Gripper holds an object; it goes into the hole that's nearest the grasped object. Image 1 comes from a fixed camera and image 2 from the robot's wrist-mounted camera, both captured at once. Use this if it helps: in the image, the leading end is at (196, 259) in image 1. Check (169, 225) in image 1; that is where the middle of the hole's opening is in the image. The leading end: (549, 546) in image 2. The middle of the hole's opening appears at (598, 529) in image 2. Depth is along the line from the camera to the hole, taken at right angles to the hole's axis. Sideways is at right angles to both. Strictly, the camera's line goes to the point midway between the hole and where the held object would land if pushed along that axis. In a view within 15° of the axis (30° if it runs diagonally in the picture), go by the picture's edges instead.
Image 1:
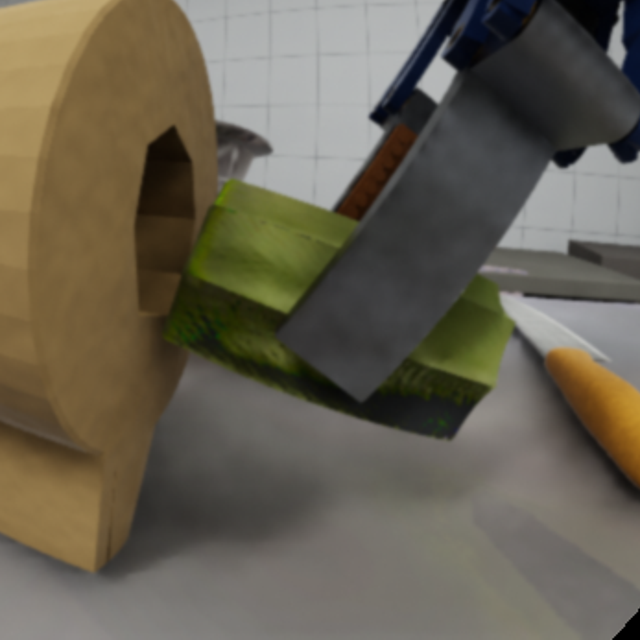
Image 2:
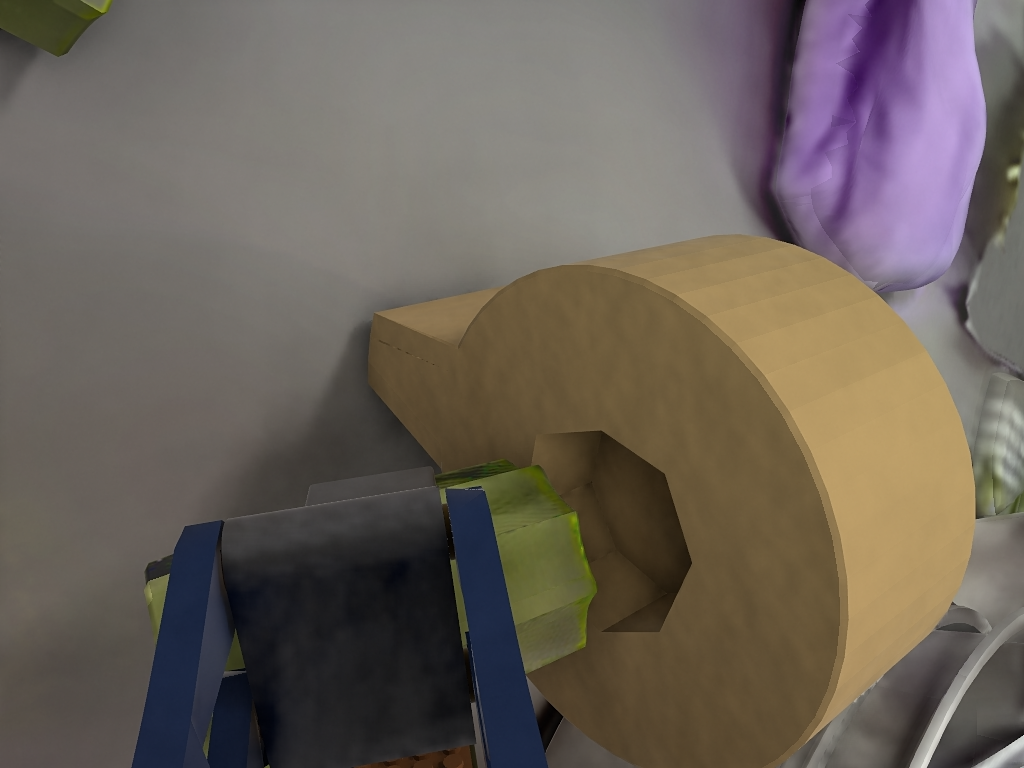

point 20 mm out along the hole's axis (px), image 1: (261, 233)
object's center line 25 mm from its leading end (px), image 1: (300, 300)
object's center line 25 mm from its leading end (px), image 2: (427, 588)
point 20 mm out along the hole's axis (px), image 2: (519, 566)
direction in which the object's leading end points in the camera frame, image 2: [0.90, -0.23, 0.37]
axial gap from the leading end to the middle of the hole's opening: 5.6 mm
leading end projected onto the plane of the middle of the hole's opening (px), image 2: (570, 537)
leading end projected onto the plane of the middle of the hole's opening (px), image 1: (173, 257)
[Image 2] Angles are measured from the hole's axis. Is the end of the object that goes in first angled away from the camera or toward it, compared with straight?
toward
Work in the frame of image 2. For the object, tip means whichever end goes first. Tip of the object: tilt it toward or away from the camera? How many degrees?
Away, 16°
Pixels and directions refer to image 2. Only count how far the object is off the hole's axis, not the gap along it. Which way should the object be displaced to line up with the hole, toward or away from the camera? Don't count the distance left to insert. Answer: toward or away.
toward
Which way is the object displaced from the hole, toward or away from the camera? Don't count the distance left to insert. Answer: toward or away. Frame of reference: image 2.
away
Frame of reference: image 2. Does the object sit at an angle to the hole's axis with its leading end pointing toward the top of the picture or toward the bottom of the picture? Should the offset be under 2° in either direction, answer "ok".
down
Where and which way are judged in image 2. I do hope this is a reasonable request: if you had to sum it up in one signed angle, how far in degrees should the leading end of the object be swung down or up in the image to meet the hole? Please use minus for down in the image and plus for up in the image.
+6°
